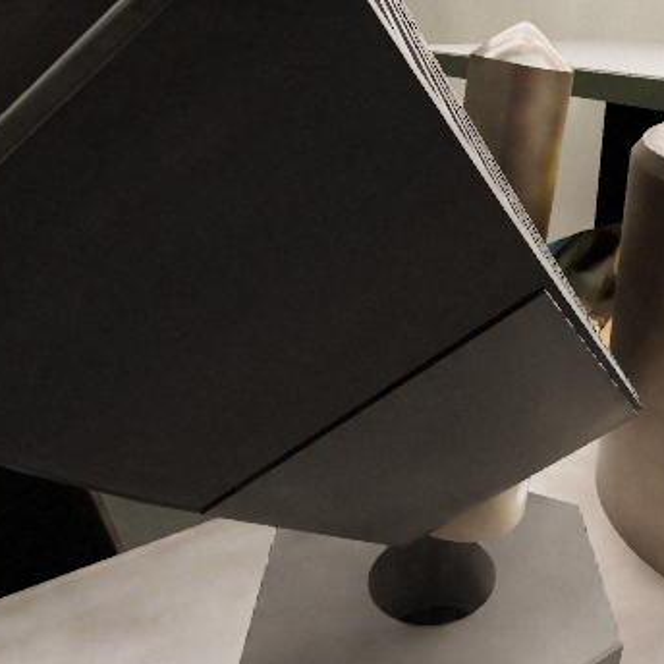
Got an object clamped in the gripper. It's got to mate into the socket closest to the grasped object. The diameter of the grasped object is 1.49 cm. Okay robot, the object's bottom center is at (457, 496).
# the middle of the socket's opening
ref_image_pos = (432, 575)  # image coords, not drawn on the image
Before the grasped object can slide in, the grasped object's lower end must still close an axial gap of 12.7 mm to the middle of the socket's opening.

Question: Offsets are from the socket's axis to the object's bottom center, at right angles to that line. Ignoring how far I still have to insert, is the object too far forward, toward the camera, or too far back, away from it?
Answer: It's too far forward.
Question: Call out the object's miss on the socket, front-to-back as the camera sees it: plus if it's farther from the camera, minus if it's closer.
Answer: -0.6 mm
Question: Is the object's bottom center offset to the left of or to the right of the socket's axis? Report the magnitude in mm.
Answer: right, 3.5 mm
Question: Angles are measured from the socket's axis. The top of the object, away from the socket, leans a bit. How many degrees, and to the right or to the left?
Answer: 8.4° to the right
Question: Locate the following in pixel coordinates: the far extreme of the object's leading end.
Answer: (454, 458)
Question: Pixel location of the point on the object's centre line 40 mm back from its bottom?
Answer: (518, 87)
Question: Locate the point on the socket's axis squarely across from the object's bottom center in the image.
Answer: (426, 495)
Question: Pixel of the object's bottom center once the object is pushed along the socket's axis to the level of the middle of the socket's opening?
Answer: (460, 577)
